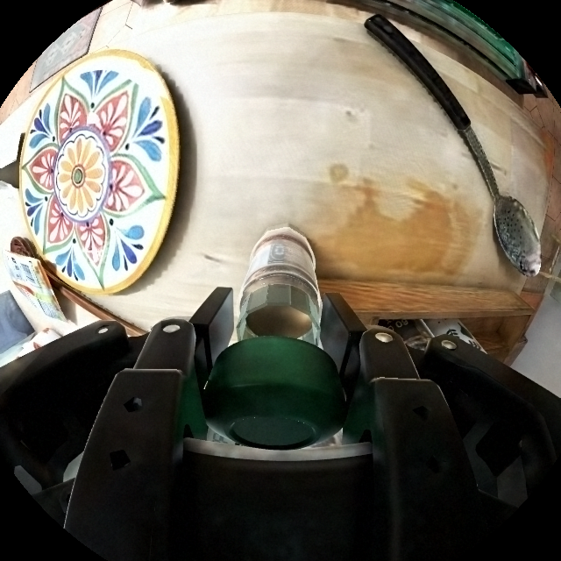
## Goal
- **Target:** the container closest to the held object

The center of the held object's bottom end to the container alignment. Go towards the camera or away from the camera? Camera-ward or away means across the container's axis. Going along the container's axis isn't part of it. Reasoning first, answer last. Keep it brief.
Leading end at [275, 380], container at [278, 337]
Gap along the axis ≈ 24.3 mm
Pushed straight on, it lands at [277, 332]
Its miss has a component of 4.9 px towards the camera
Scale that way ≈ 1.86 px/mm
Offset = 4.9 / 1.86 = 2.6 mm
Answer: Away
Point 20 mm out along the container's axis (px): [276, 375]
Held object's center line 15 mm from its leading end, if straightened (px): [273, 421]
